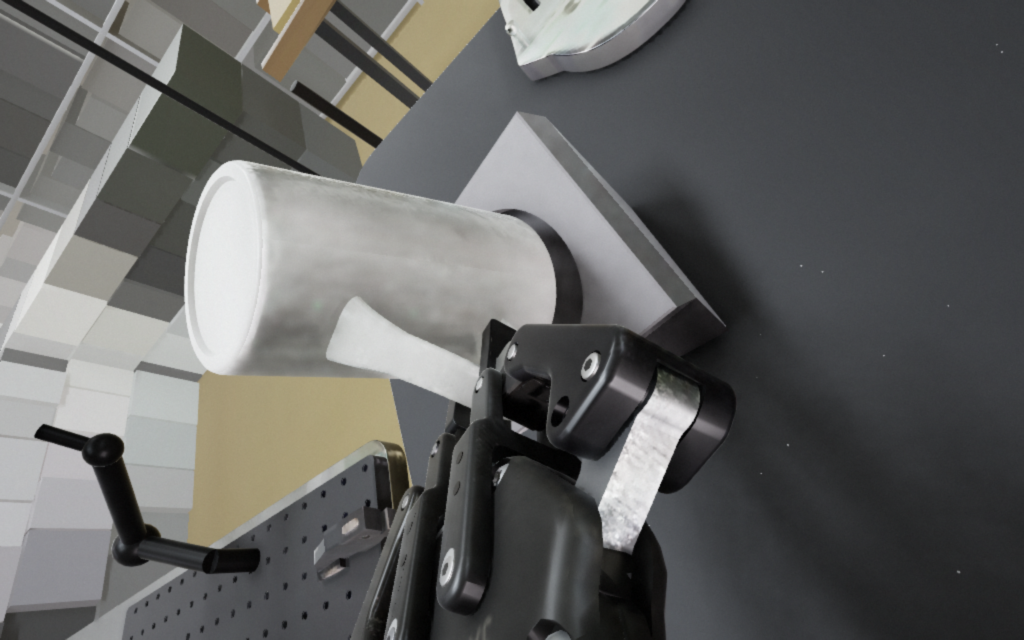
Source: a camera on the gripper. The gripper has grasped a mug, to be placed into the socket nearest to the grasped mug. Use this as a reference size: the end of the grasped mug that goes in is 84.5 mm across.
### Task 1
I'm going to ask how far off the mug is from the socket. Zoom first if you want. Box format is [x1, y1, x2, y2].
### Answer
[60, 70, 610, 620]
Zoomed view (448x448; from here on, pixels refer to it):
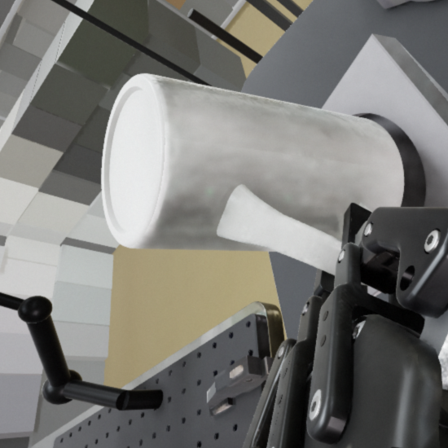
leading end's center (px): [351, 185]
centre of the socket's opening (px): [367, 181]
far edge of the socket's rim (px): [321, 193]
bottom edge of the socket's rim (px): [383, 246]
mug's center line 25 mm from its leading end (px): [320, 181]
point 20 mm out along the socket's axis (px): [347, 186]
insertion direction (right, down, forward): [0.61, -0.20, 0.76]
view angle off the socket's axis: 39 degrees
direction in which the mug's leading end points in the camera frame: [0.67, 0.05, 0.74]
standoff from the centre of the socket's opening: 16.5 mm
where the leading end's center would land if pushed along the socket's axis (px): [367, 181]

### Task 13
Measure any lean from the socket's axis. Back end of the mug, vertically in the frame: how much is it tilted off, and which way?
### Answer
14°, up

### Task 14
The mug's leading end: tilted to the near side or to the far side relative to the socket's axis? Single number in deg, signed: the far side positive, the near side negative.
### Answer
-1

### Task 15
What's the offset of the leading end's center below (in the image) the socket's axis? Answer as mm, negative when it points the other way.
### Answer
-0.1
